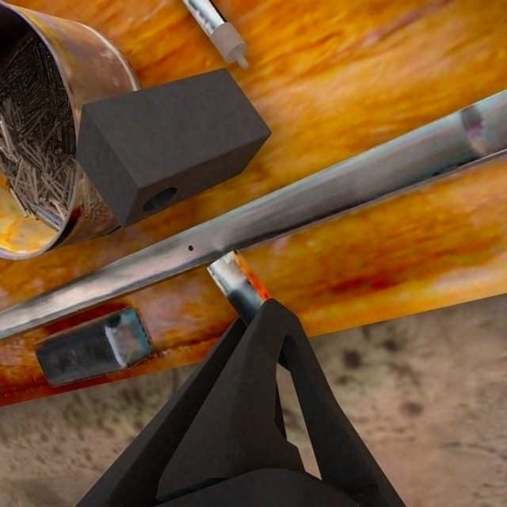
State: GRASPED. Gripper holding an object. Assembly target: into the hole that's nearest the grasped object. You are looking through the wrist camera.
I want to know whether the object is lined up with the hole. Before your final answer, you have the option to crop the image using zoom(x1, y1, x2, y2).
zoom(80, 170, 320, 410)
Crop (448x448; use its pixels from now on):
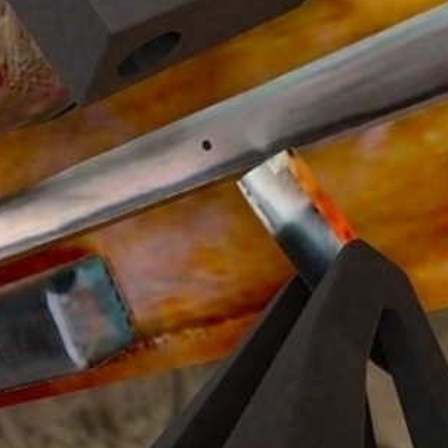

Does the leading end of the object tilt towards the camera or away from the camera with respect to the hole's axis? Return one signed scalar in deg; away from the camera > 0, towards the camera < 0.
1
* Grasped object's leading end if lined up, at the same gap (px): (236, 180)

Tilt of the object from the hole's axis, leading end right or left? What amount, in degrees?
0°
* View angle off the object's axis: 84°
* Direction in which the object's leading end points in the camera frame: [-0.57, -0.82, 0.08]
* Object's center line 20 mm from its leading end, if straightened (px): (323, 249)
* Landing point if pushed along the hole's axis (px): (179, 42)
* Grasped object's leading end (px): (264, 164)

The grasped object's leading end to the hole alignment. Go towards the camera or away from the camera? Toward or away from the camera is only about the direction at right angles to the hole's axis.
Towards
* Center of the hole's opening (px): (149, 54)
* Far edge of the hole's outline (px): (156, 62)
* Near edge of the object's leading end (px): (262, 160)
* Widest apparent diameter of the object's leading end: 68 px
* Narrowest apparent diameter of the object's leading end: 8 px
